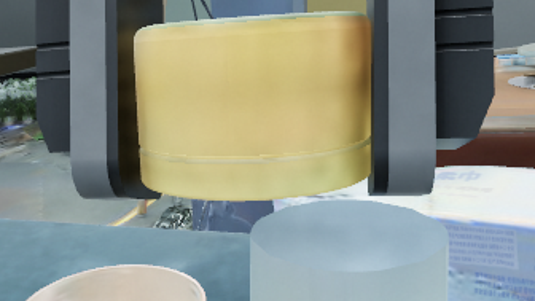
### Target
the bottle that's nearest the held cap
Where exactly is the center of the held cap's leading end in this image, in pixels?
(254, 173)
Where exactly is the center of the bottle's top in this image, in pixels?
(345, 230)
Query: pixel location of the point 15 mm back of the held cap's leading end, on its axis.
(249, 66)
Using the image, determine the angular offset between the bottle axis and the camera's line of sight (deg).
68
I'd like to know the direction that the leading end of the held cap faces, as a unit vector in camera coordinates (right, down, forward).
[0.06, 0.97, 0.22]
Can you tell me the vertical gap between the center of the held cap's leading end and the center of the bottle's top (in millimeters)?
9
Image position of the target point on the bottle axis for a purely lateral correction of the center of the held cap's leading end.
(345, 170)
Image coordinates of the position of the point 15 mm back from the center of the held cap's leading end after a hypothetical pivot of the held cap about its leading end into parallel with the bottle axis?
(248, 66)
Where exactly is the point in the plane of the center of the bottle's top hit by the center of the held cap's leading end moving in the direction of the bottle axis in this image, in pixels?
(257, 231)
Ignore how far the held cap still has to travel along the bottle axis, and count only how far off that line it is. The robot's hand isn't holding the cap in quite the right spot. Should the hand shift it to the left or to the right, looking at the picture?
It should shift it to the right.
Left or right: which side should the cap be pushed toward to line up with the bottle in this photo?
right
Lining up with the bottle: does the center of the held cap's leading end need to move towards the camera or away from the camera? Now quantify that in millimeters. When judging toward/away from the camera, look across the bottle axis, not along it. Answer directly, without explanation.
0 mm
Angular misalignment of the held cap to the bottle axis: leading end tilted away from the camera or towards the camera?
towards
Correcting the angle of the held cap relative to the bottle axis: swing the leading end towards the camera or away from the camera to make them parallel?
away
